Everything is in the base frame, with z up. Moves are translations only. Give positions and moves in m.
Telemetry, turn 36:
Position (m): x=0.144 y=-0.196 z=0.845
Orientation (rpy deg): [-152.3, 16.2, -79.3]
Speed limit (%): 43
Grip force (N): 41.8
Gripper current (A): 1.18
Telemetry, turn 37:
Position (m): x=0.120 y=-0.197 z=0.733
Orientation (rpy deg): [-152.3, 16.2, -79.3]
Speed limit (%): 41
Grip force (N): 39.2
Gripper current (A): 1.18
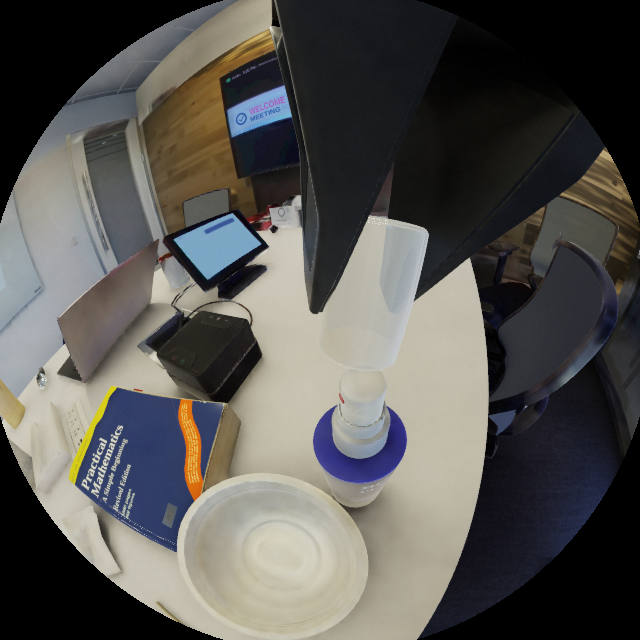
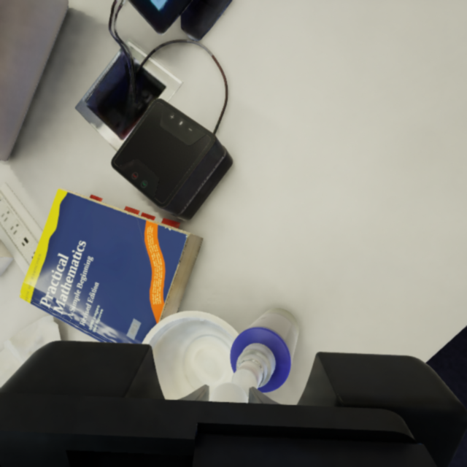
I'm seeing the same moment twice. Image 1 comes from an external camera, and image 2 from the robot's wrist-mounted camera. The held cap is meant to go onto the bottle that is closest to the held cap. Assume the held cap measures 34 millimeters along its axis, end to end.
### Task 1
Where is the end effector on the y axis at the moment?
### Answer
-0.197
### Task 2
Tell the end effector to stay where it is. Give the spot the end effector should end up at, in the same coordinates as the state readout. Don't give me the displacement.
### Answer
x=0.120 y=-0.197 z=0.733
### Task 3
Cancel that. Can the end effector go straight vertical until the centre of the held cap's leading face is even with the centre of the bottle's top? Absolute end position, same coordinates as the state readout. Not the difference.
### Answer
x=0.120 y=-0.197 z=0.710
